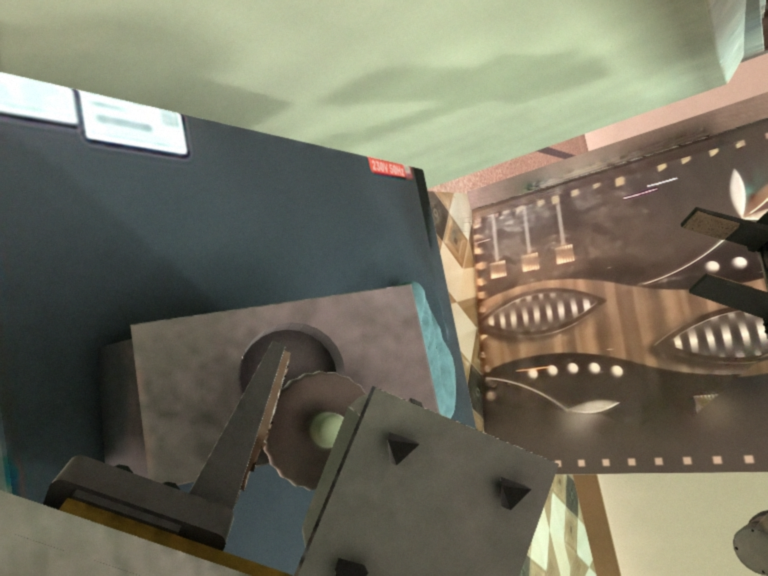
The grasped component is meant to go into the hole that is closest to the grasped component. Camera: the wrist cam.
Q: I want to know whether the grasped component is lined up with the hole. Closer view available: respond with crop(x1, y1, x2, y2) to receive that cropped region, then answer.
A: crop(120, 166, 530, 576)
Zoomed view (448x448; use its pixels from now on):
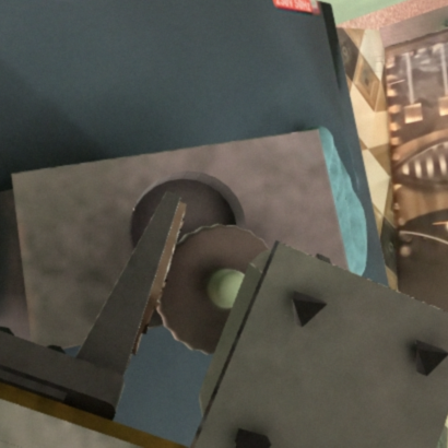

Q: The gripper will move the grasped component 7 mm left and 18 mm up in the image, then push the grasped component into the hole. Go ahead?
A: Yes. It's already straight, so go ahead.
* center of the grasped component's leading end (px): (217, 287)
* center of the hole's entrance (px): (189, 228)
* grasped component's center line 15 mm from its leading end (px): (227, 288)
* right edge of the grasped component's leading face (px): (277, 287)
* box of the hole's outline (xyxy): [129, 170, 246, 287]
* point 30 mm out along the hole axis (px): (202, 217)
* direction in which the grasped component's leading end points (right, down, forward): [-0.28, 0.23, 0.93]
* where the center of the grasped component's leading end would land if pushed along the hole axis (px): (209, 288)
